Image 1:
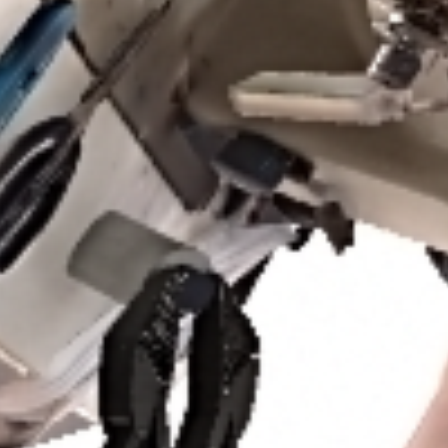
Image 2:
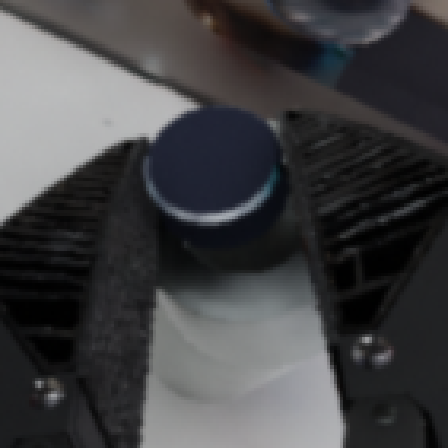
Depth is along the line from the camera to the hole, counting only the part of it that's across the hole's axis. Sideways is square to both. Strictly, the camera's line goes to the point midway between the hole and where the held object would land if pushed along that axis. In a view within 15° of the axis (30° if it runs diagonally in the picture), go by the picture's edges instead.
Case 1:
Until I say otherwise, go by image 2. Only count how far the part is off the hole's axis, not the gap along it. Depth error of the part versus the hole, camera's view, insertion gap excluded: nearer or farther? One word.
farther

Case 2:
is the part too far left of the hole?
yes

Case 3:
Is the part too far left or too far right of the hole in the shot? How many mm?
Left, 3.1 mm
